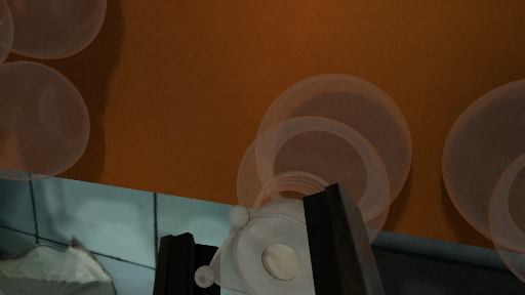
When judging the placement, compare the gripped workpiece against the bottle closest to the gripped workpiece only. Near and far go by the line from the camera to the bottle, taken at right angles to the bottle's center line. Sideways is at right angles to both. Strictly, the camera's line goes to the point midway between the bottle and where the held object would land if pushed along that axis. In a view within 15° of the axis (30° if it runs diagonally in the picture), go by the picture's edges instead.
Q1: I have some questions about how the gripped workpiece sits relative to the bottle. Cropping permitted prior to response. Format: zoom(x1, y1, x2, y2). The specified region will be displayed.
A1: zoom(210, 105, 400, 295)
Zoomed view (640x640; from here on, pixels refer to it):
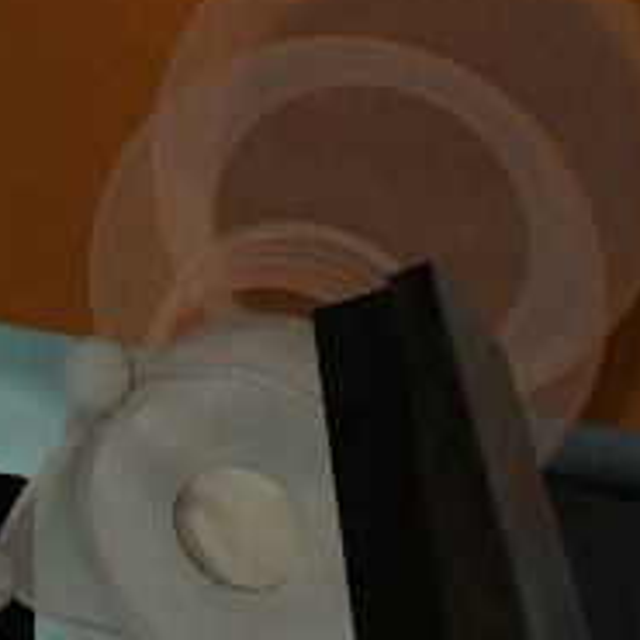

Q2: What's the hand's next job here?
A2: Tilt the gripped workpiece's back end 4° to the right and 3° further from the camera, pivoting on its leading end. Shift the gripped workpiece 2.9 mm to the left and 1.9 mm nearer to the camera. Then guide it straight on.
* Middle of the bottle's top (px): [276, 412]
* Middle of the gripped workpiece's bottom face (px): [276, 469]
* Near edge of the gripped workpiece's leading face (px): [343, 334]
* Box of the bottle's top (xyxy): [138, 274, 425, 543]
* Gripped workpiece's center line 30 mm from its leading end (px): [191, 602]
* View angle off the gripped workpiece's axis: 30°
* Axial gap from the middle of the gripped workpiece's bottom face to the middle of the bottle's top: 8.1 mm
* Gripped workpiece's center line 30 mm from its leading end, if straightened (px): [203, 626]
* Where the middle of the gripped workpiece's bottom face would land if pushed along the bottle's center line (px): [292, 435]
